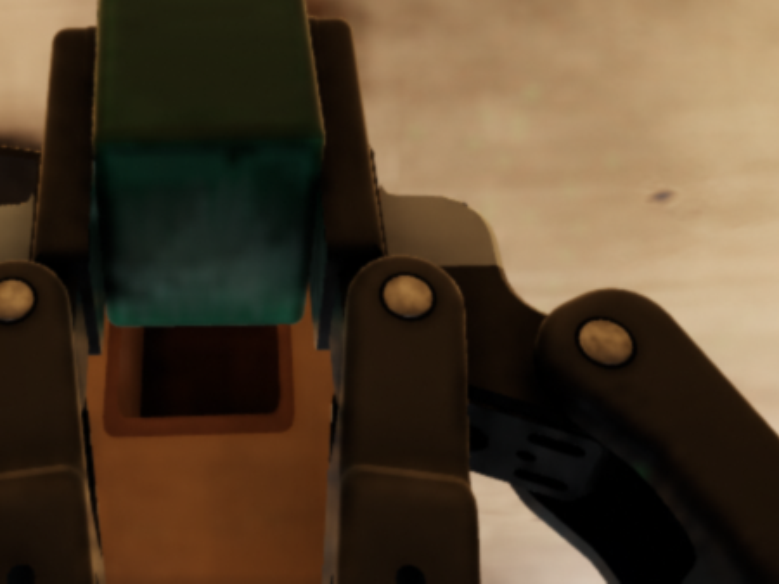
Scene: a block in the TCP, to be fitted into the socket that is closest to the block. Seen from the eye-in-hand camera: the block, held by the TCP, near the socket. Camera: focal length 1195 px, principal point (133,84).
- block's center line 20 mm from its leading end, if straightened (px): (181,124)
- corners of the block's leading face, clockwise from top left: (112,116), (280,114), (304,330), (107,332)
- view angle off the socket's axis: 32 degrees
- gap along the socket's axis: 45 mm
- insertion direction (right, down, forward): [0.17, 0.66, 0.73]

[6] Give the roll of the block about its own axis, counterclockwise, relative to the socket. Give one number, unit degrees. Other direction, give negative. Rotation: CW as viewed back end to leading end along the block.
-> 3

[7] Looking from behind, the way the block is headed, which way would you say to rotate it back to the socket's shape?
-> Clockwise.

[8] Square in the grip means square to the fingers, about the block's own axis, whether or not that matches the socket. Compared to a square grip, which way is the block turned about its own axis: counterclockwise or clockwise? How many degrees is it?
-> 1 degree counterclockwise
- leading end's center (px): (200,214)
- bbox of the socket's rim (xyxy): [116, 210, 280, 418]
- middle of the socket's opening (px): (198,309)
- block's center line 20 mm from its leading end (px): (201,115)
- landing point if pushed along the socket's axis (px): (234,369)

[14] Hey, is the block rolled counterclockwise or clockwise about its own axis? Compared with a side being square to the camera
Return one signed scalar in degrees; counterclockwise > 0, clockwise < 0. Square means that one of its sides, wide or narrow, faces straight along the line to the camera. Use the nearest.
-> 2

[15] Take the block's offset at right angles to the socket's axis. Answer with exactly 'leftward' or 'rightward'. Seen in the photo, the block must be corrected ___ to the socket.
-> leftward

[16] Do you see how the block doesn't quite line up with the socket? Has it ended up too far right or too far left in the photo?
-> It's ended up too far right.

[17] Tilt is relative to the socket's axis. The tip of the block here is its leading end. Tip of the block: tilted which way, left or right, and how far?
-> 8° to the left

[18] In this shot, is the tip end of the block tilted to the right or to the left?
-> It's tilted to the left.

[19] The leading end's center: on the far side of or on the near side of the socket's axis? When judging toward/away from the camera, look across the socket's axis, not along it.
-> near side

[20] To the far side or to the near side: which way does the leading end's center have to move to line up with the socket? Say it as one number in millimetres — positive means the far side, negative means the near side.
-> 13

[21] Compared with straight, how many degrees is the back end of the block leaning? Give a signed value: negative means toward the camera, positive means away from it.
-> +3°
